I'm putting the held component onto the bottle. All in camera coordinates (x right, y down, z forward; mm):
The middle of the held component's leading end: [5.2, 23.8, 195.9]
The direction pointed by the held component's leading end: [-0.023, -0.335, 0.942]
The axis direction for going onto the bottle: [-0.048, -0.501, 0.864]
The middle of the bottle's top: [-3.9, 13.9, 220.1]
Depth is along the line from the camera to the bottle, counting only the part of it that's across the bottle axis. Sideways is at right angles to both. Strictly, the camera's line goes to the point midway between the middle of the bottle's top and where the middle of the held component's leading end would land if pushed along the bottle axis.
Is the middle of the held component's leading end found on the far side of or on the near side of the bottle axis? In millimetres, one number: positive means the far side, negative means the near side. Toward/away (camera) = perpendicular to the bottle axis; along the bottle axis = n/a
-2.9

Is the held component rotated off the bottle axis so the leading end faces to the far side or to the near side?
Far side

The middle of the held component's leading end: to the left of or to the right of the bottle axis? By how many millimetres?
8.0 mm right

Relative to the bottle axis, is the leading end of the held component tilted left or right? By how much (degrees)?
1° right
